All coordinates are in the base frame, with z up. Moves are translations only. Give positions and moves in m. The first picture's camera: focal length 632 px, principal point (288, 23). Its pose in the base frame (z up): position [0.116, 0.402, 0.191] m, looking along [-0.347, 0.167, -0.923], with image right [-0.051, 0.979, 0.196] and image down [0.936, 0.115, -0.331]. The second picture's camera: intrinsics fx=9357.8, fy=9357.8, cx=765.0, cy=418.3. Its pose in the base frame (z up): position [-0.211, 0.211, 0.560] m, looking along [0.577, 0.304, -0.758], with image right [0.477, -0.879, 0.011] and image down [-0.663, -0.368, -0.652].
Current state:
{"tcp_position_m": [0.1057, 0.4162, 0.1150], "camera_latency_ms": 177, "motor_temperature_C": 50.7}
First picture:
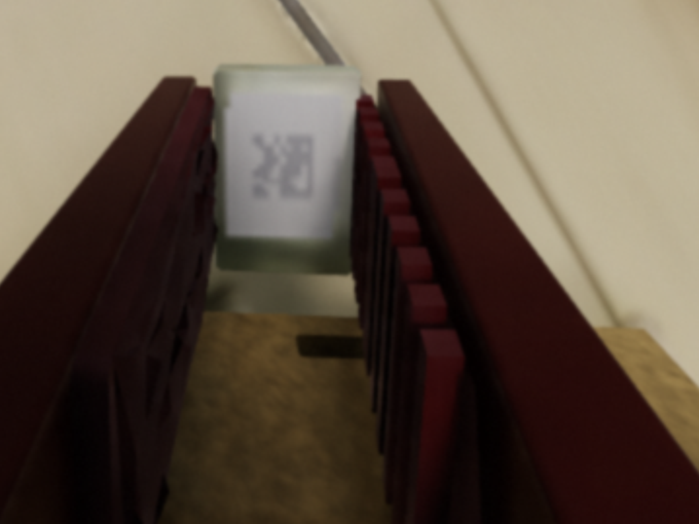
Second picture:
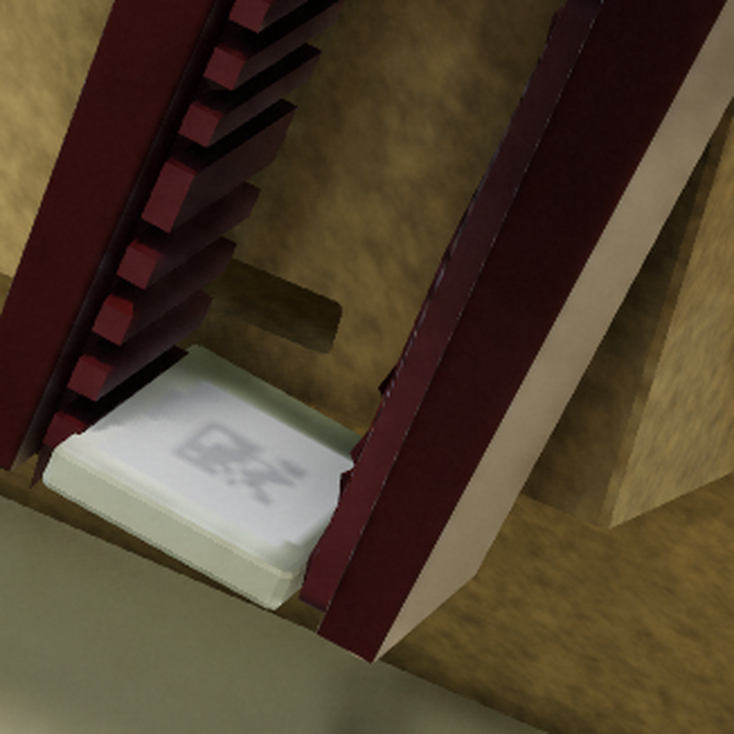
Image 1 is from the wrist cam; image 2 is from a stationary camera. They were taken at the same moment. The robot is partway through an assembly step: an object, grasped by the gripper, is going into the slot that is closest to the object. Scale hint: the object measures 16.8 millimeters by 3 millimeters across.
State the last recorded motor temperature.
50.7 C

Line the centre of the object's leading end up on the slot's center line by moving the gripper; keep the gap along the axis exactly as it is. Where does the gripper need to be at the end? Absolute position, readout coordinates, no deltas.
[0.1079, 0.4272, 0.1182]

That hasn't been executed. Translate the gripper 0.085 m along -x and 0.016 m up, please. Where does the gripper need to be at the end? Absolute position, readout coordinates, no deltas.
[0.0207, 0.4162, 0.1310]
